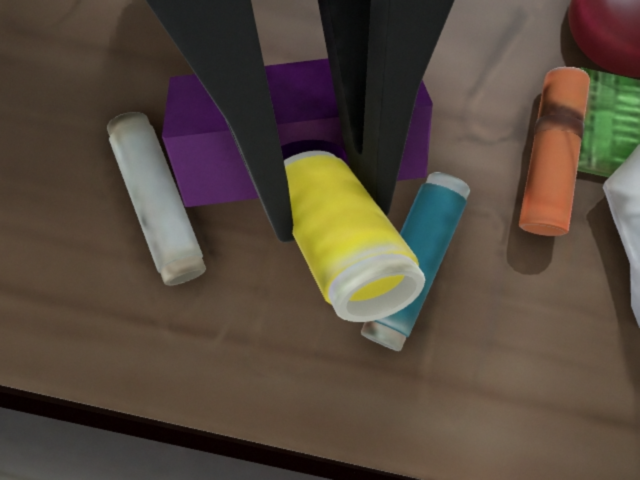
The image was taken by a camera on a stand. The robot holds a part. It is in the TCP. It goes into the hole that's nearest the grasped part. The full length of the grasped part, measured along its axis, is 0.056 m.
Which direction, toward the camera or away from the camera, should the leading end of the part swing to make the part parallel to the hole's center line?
Toward
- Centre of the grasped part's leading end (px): [304, 170]
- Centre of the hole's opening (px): [305, 159]
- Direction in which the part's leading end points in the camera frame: [-0.29, -0.52, 0.80]
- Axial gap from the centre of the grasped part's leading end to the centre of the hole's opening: 4.3 mm
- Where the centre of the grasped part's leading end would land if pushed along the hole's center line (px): [302, 160]
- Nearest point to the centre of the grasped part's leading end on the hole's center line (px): [307, 170]
